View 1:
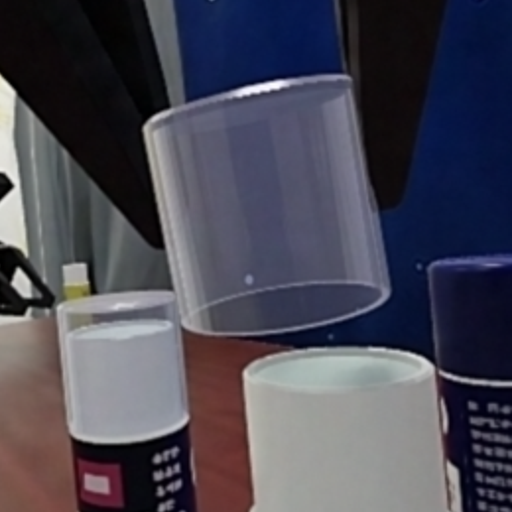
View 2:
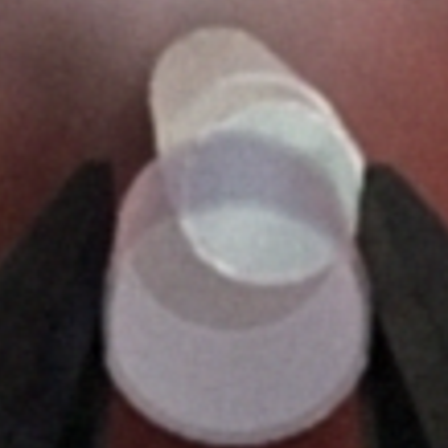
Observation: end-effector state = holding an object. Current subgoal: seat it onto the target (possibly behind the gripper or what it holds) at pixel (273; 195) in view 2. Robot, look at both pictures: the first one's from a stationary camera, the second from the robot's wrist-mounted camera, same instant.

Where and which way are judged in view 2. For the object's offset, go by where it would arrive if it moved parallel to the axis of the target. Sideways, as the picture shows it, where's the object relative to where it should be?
Too far left
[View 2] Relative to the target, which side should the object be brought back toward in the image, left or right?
Right
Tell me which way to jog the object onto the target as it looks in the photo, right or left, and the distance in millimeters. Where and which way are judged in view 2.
Right, 5.4 millimeters
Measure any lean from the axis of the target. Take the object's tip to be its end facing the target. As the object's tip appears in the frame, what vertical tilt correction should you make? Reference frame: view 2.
Tip tilted down
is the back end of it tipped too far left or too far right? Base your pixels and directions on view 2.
left
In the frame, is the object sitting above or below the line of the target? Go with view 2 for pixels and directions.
Below
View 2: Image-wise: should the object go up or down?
Up
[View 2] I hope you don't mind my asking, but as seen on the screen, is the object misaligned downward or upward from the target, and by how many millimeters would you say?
Downward, 2.9 mm
